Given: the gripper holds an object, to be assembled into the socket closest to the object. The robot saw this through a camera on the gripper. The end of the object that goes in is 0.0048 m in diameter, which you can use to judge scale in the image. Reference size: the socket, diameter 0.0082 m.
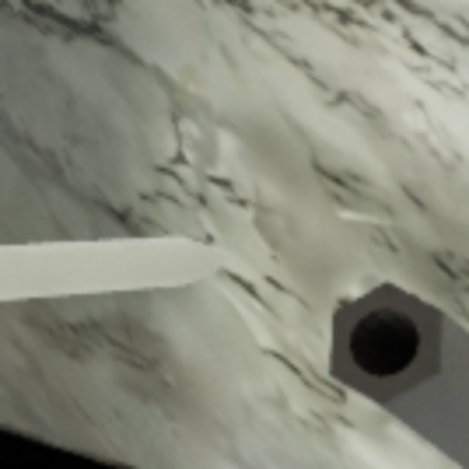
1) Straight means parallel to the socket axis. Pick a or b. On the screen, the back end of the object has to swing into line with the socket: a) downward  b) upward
b
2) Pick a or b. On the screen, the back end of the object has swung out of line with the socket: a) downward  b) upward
a
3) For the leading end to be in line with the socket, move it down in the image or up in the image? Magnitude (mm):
1.7 mm up
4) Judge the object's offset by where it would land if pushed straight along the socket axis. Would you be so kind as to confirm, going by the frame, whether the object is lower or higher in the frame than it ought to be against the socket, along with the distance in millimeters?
Lower, 1.7 mm
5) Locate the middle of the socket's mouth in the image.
[384, 342]
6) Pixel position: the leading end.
[223, 258]
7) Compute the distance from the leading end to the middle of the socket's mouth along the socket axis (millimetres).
34.1
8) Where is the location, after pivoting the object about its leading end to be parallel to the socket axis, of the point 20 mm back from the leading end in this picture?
[128, 184]
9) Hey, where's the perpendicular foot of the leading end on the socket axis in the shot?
[251, 234]
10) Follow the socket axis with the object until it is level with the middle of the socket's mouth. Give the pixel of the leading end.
[358, 363]
